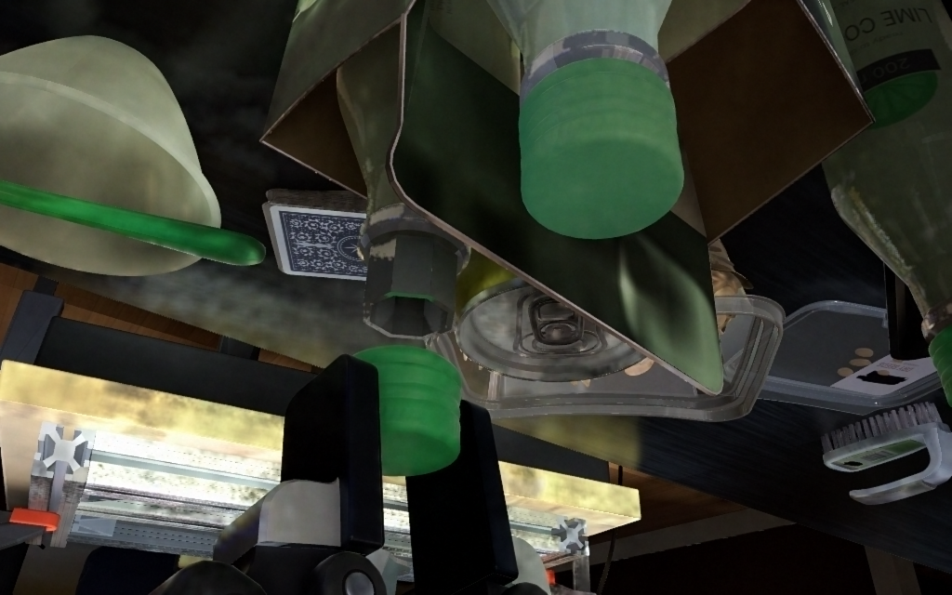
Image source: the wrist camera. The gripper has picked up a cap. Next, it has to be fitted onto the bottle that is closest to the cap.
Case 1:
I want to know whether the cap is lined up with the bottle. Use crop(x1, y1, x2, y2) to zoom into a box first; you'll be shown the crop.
crop(290, 270, 520, 500)
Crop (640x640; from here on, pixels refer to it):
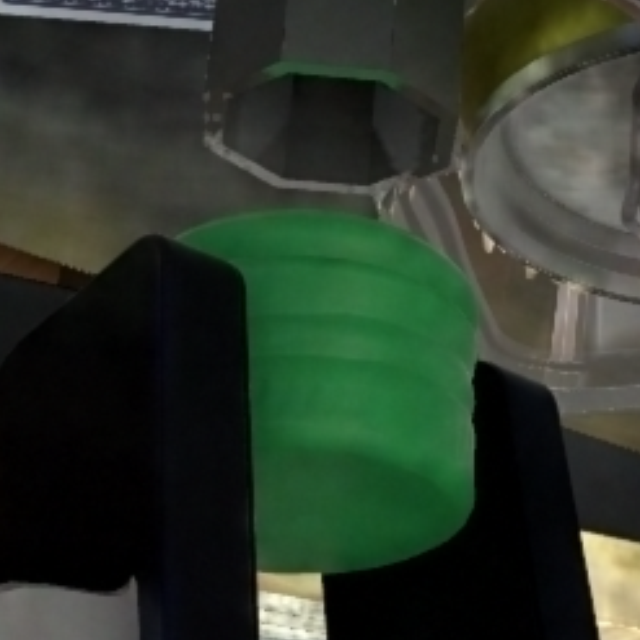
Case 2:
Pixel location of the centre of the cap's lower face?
(304, 285)
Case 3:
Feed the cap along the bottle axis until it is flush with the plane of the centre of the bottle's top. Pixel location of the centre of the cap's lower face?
(317, 146)
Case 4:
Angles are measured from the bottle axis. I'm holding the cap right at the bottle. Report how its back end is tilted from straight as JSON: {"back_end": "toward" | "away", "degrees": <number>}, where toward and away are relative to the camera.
{"back_end": "toward", "degrees": 3}
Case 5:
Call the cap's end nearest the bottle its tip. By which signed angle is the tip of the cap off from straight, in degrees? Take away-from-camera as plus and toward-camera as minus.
+3°
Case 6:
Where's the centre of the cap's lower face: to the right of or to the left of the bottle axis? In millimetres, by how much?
left, 0.8 mm
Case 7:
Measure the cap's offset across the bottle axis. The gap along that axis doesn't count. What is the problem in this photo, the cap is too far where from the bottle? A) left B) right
A
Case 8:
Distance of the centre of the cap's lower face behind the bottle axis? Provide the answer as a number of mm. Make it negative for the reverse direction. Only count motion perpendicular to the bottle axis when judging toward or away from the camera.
2.3
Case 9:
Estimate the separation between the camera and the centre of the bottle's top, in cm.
15.1 cm
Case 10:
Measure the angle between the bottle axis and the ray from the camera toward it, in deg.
60°
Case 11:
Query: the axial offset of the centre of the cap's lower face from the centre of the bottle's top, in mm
12.1 mm
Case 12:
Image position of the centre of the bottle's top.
(329, 132)
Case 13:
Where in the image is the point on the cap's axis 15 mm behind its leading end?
(293, 474)
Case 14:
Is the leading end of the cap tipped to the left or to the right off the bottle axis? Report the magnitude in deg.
left, 2°
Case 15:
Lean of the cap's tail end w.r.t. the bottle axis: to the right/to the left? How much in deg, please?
right, 2°
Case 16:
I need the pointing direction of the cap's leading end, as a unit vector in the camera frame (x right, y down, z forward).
[-0.01, -0.83, 0.56]
